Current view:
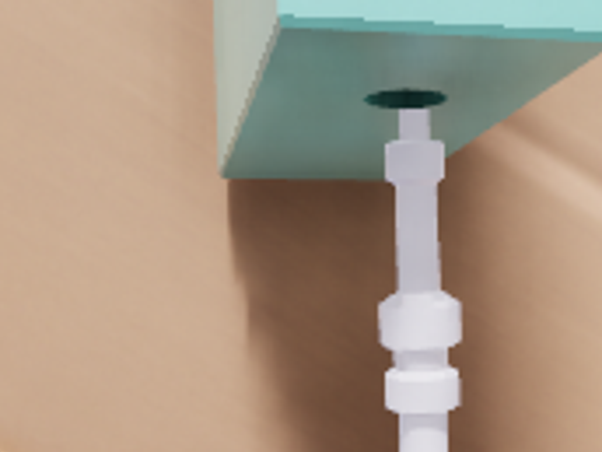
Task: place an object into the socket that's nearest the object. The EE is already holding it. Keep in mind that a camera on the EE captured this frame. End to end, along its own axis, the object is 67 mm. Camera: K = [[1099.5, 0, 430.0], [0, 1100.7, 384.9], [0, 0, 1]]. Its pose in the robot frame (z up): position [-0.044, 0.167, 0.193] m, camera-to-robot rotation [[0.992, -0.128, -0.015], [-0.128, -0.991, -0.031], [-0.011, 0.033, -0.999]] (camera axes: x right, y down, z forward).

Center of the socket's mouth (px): [406, 99]
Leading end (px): [413, 109]
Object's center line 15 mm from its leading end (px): [419, 309]
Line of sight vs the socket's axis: 77.3°
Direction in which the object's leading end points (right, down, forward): [-0.03, -0.98, -0.22]
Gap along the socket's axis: 0.0020 m
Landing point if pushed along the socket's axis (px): [412, 81]
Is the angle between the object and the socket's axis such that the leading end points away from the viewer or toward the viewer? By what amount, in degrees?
Toward, 10.6°
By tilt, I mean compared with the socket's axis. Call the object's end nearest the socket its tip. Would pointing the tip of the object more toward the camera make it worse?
Yes
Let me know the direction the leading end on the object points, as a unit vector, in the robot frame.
[0.10, 0.98, 0.18]
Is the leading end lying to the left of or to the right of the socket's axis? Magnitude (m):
Right, 0.0006 m
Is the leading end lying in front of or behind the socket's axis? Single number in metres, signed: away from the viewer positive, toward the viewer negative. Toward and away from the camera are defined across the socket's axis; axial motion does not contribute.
-0.0057
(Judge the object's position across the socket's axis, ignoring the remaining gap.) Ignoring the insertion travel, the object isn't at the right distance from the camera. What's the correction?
Move it farther from the camera.
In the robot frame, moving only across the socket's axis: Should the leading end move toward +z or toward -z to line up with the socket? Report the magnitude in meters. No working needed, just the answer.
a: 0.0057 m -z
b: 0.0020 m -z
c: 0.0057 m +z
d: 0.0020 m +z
a
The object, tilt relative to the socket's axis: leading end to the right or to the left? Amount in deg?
Left, 0.3°
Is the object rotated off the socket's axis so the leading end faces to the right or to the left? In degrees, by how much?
Left, 0.3°
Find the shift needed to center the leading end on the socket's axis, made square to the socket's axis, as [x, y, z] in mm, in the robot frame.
[-0.7, 0.1, -5.7]
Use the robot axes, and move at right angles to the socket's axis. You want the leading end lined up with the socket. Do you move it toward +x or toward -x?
-x
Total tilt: 10.6°
